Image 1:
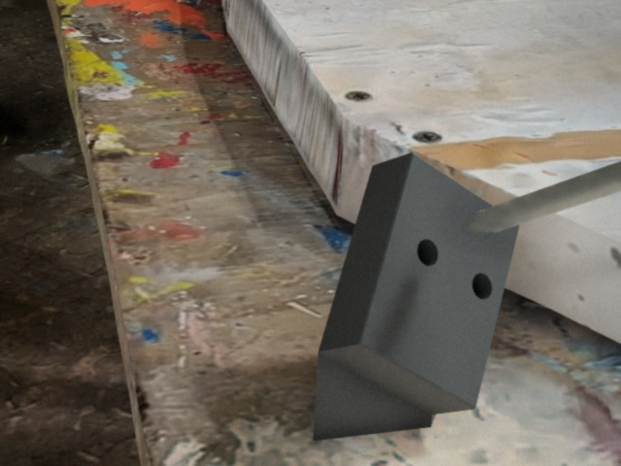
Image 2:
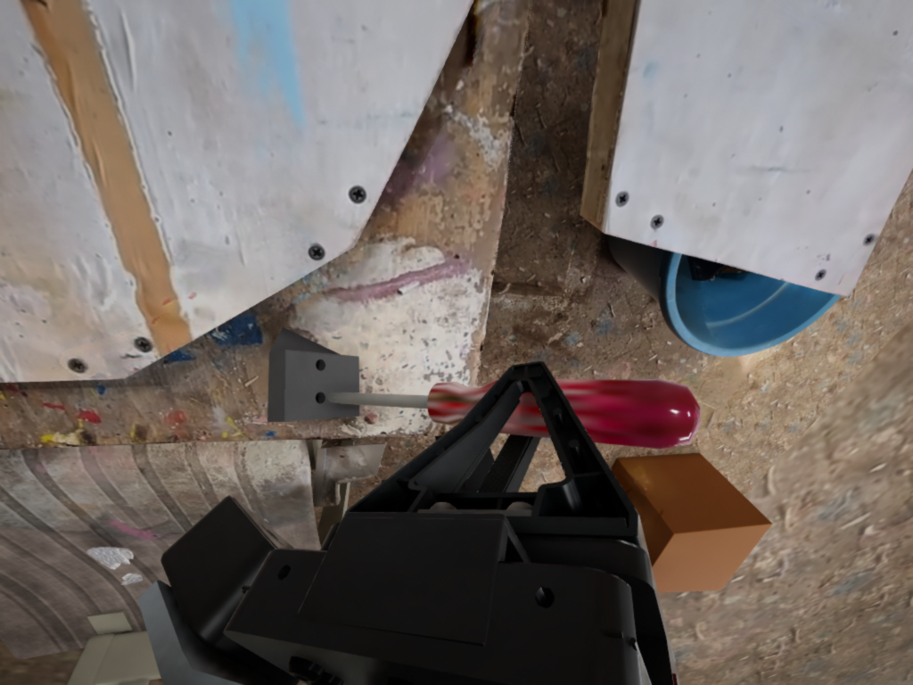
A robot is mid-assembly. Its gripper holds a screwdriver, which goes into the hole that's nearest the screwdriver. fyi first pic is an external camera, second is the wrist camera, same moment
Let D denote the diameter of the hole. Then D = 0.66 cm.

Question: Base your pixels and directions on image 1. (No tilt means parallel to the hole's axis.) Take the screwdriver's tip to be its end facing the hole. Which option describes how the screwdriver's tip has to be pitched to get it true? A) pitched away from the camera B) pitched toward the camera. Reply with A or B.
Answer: B
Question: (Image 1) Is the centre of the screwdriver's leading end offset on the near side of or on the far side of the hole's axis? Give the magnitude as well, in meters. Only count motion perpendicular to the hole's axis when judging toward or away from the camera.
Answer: far side, 0.0023 m
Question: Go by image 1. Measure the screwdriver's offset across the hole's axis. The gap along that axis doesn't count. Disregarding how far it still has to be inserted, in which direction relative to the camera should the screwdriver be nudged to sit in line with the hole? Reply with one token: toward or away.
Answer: toward
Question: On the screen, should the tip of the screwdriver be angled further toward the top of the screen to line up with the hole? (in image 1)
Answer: Yes
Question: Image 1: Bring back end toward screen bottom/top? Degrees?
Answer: Toward screen bottom, 2°
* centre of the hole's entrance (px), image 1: (427, 252)
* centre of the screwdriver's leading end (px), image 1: (463, 229)
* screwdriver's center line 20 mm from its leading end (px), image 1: (519, 210)
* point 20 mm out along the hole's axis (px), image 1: (485, 237)
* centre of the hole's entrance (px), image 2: (320, 397)
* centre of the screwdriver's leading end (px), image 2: (328, 397)
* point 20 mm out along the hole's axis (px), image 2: (344, 396)
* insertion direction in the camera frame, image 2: [-0.83, 0.12, 0.54]
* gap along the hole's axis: 0.0116 m
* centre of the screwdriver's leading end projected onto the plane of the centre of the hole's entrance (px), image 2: (314, 398)
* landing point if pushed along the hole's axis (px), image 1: (431, 238)
